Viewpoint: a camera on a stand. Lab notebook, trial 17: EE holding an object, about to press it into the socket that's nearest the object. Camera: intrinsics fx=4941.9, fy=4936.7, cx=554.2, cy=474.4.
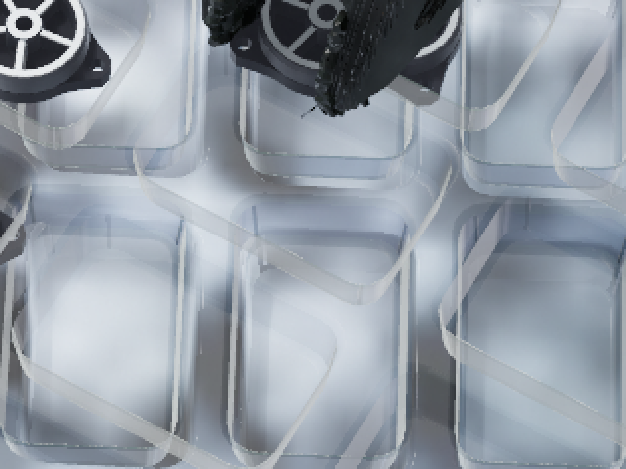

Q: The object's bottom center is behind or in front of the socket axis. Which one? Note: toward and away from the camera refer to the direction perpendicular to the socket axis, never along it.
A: in front
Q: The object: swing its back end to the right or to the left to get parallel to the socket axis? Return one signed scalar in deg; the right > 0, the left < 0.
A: 1
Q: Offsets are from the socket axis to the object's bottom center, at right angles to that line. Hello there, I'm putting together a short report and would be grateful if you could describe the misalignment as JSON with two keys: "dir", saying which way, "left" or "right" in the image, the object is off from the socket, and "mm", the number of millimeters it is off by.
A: {"dir": "right", "mm": 4}
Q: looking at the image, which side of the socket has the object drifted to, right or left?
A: right
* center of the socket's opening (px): (292,157)
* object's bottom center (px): (326,36)
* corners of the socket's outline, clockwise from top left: (211,22), (467,153), (376,295), (117,161)
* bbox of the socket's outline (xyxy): [117, 22, 467, 295]
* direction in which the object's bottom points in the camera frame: [-0.06, 0.41, 0.91]
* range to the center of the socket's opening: 70.6 cm
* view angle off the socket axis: 29°
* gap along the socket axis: 36 mm
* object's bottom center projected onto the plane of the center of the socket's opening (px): (318,164)
